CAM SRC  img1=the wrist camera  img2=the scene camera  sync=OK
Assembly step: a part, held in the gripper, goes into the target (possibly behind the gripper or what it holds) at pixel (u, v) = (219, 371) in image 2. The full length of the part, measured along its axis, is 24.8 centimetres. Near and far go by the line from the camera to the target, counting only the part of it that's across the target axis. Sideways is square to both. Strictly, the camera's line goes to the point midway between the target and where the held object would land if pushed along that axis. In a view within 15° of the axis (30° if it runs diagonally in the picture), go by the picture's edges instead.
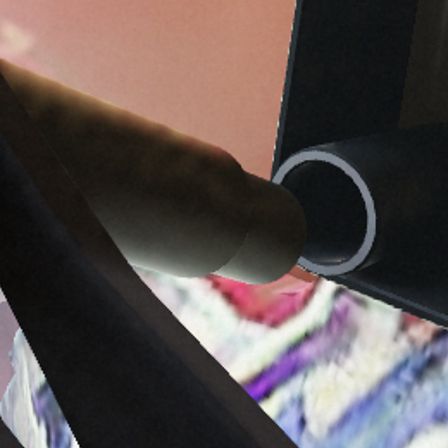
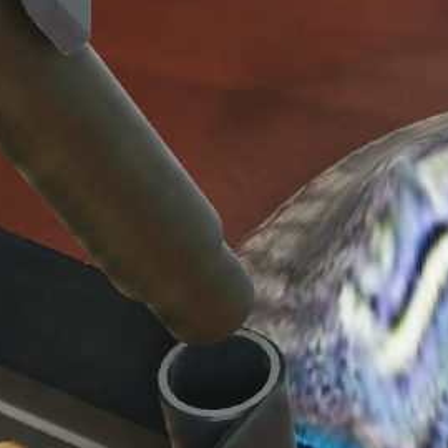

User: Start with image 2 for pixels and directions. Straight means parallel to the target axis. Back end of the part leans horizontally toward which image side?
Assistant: Left
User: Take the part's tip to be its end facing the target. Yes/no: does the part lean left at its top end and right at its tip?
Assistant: yes
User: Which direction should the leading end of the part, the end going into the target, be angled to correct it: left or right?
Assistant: left
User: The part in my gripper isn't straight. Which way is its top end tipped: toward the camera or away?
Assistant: Toward the camera.
